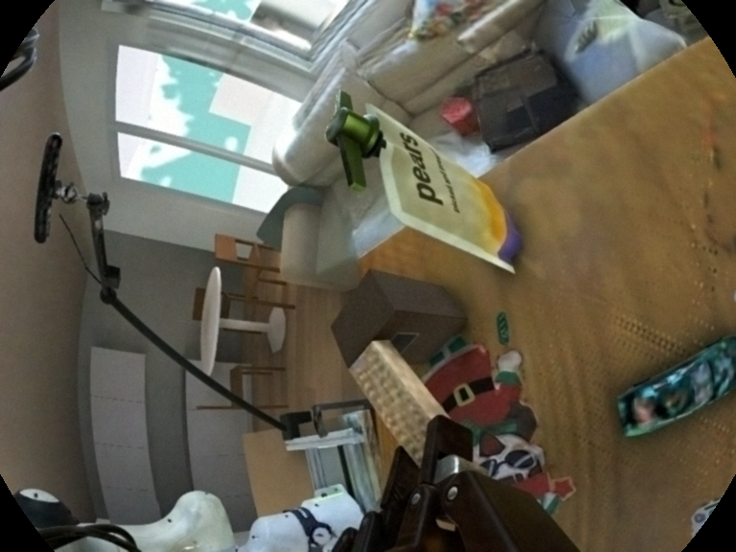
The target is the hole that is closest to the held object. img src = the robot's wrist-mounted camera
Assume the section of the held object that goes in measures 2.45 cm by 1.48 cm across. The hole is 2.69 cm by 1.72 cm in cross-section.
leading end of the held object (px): (368, 354)
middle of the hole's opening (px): (395, 348)
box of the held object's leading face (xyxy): [347, 339, 389, 369]
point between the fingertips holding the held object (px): (432, 440)
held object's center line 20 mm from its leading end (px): (388, 383)
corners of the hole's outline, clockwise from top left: (397, 333), (417, 334), (393, 361), (372, 362)
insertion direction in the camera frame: [-0.38, -0.65, 0.66]
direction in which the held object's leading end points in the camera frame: [-0.53, -0.63, 0.57]
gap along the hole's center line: 3.3 mm

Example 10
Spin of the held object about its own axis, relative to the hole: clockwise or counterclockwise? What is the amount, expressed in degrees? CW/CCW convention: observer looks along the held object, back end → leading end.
5° clockwise

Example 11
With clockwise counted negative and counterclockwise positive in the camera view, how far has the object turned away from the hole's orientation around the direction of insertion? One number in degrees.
-5°

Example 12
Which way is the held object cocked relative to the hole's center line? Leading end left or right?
left

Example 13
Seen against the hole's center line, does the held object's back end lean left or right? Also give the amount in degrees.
9° right

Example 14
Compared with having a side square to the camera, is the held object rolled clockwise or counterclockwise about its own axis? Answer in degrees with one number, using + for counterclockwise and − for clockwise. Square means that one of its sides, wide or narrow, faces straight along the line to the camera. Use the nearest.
36

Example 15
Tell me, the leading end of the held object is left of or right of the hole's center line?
left

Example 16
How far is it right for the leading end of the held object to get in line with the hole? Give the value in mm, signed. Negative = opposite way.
15.3

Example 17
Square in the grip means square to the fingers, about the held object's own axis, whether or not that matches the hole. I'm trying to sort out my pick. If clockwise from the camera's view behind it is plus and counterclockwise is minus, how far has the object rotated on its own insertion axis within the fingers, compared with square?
6°

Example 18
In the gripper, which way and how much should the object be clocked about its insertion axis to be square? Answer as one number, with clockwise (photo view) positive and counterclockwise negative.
-6°

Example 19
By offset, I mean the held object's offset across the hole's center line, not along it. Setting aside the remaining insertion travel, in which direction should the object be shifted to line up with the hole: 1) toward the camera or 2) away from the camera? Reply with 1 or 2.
2

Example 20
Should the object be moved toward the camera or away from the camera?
away from the camera

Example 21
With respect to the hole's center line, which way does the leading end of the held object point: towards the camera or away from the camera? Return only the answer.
towards

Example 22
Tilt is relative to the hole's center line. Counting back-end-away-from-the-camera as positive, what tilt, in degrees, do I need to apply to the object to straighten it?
-6 degrees
